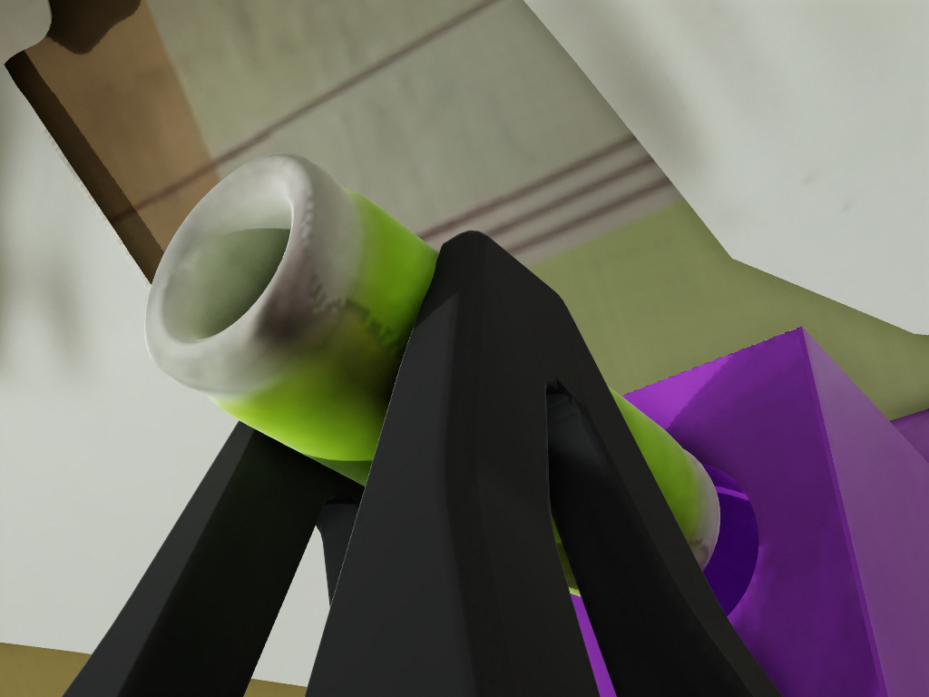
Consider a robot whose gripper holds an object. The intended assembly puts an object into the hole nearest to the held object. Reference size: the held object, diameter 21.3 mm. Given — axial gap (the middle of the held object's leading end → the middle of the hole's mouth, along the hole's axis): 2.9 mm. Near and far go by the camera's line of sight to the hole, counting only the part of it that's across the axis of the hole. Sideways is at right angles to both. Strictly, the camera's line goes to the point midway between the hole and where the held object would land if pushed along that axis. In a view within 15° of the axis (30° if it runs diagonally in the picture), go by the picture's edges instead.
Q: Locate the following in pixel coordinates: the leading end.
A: (644, 529)

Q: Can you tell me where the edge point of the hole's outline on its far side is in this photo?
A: (605, 509)

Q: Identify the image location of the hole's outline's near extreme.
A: (743, 596)

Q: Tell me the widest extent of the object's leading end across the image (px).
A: 175

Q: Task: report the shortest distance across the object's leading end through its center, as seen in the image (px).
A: 145

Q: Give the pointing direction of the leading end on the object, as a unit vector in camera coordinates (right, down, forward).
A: [0.61, 0.43, 0.66]

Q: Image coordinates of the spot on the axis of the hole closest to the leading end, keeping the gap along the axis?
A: (657, 542)

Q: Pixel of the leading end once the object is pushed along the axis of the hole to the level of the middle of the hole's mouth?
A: (656, 536)

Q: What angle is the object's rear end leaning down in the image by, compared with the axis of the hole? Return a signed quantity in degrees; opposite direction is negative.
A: 0

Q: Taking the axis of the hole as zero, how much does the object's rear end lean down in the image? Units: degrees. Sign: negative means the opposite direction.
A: 0

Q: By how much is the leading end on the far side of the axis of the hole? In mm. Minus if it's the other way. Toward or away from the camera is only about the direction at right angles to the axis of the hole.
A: 2.5

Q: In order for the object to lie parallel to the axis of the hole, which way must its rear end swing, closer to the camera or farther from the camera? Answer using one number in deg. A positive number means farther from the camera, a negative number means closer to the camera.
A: 0

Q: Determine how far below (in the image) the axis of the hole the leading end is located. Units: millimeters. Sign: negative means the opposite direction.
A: -0.4

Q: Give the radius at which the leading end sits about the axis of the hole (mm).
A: 2.6
